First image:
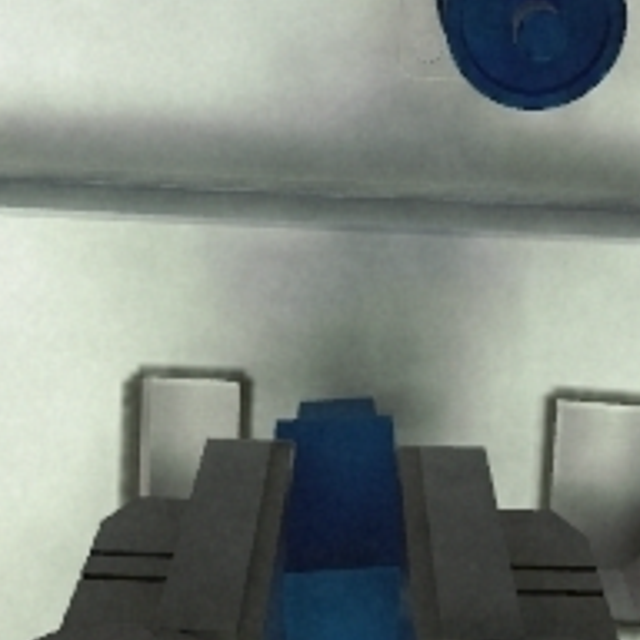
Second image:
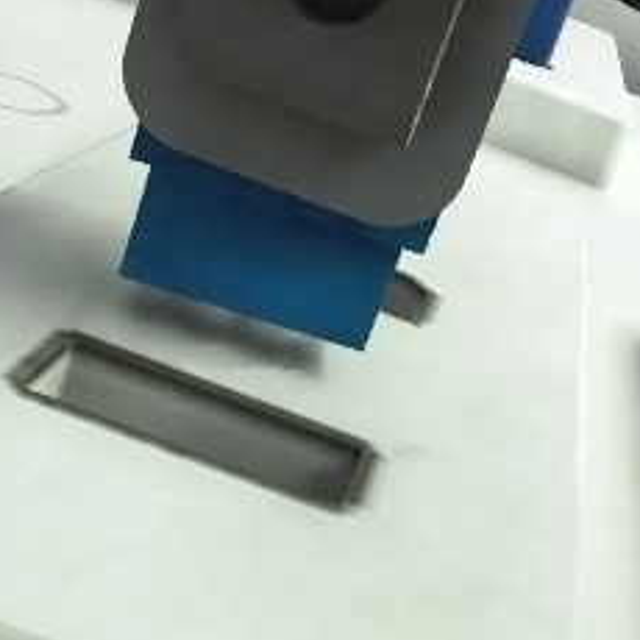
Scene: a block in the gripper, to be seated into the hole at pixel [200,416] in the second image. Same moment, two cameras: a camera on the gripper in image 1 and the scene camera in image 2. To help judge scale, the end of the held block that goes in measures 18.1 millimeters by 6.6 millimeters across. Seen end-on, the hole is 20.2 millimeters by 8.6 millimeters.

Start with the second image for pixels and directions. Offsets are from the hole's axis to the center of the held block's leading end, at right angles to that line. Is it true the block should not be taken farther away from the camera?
Yes
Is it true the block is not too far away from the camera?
No
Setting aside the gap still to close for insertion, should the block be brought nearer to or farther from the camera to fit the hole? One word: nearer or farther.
nearer
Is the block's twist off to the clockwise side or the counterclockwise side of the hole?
counterclockwise
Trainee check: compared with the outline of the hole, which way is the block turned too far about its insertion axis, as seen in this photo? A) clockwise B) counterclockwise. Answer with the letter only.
B
